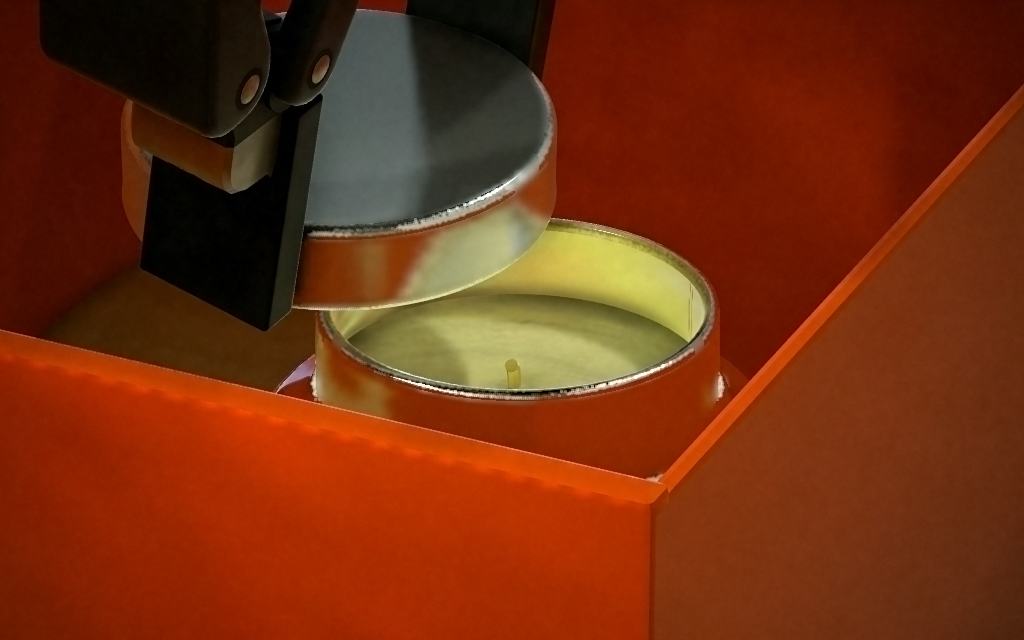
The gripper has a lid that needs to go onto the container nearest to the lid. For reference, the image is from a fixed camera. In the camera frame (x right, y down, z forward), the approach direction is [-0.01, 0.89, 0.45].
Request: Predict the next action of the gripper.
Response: Swing the lid's rear end 8° further from the camera, pivoting on its bottom. Move the lid 26 mm to the right and 14 mm nearer to the camera. Then push it straight on.
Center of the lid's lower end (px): (339, 191)
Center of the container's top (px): (517, 300)
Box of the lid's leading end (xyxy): [123, 81, 555, 312]
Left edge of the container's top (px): (313, 301)
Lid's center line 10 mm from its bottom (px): (339, 133)
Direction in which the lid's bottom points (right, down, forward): [-0.02, 0.83, 0.56]
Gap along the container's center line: 11 mm
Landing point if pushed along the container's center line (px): (340, 257)
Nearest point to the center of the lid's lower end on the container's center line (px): (518, 232)
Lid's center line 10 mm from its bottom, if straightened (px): (338, 129)
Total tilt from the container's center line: 8°
